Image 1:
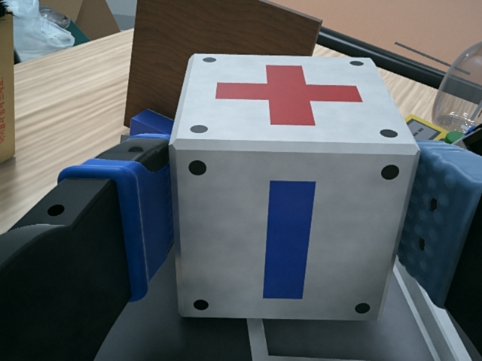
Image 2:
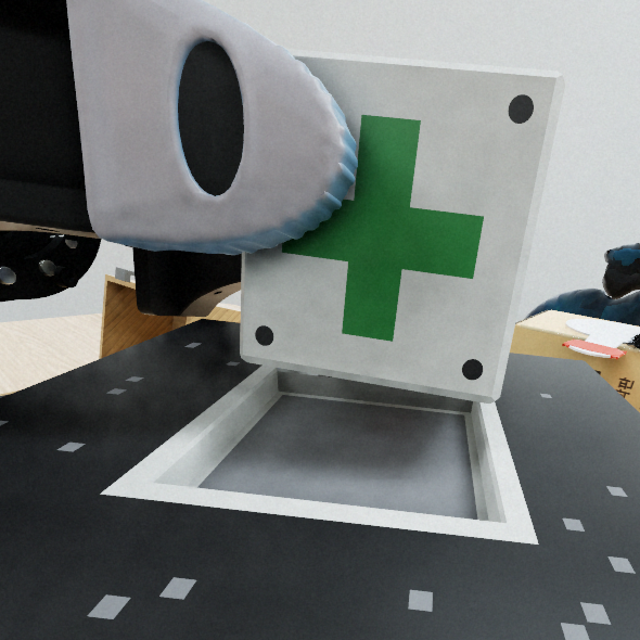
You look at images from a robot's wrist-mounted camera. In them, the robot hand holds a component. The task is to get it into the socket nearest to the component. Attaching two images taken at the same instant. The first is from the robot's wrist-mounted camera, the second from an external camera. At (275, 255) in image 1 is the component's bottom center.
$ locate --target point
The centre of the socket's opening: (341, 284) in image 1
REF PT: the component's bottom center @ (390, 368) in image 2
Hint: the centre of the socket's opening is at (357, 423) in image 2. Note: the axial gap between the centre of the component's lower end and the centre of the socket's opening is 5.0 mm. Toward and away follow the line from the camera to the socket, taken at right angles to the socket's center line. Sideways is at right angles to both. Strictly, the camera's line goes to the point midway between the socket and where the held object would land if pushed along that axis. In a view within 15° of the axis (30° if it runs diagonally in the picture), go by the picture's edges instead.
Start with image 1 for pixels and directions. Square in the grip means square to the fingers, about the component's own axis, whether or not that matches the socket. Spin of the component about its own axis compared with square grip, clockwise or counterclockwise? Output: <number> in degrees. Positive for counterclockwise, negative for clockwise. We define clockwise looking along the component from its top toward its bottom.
1
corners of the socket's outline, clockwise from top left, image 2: (149, 480), (276, 368), (475, 390), (503, 521)
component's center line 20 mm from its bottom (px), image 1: (280, 194)
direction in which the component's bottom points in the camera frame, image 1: [-0.02, 0.84, 0.55]
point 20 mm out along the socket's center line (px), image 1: (366, 229)
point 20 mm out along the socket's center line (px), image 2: (361, 319)
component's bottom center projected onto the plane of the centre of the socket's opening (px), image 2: (388, 388)

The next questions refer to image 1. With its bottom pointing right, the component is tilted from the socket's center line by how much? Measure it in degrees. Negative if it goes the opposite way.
11

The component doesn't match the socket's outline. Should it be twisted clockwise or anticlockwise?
anticlockwise

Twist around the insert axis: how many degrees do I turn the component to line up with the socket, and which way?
7°, counterclockwise

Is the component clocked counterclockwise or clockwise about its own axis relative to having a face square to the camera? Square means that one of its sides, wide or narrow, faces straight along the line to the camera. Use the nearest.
counterclockwise
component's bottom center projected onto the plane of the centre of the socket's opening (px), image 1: (271, 268)
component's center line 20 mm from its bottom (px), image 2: (401, 277)
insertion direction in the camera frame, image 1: [-0.21, 0.81, 0.55]
